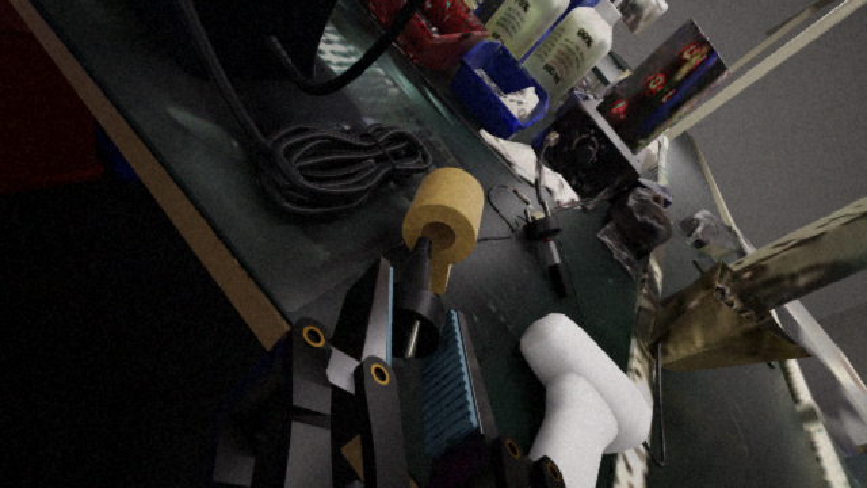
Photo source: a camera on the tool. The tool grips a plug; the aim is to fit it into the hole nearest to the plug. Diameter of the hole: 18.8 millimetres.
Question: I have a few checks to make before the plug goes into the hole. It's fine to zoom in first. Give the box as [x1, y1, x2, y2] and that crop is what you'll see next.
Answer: [360, 180, 500, 320]
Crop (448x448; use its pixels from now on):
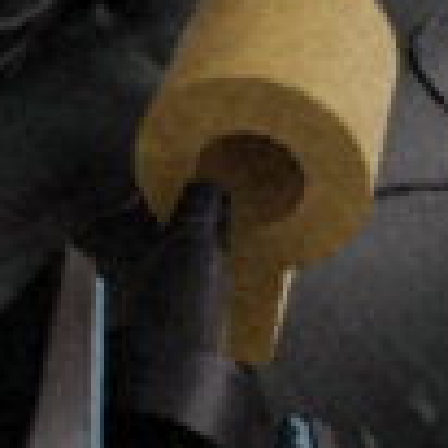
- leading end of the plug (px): (207, 189)
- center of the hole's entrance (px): (250, 179)
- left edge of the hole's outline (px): (196, 160)
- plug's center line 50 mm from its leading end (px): (153, 409)
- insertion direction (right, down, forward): [0.20, -0.60, 0.78]
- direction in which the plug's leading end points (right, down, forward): [0.13, -0.61, 0.78]
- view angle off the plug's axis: 38°
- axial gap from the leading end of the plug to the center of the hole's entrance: 2 mm
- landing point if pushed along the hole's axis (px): (210, 182)
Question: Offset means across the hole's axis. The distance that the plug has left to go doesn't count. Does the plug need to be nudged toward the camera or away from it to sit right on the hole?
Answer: Toward it
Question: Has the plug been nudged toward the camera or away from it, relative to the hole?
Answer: Away from it
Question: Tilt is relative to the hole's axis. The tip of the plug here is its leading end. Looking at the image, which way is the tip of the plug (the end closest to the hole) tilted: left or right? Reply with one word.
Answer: left
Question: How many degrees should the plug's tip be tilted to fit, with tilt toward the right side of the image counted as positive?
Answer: 4°
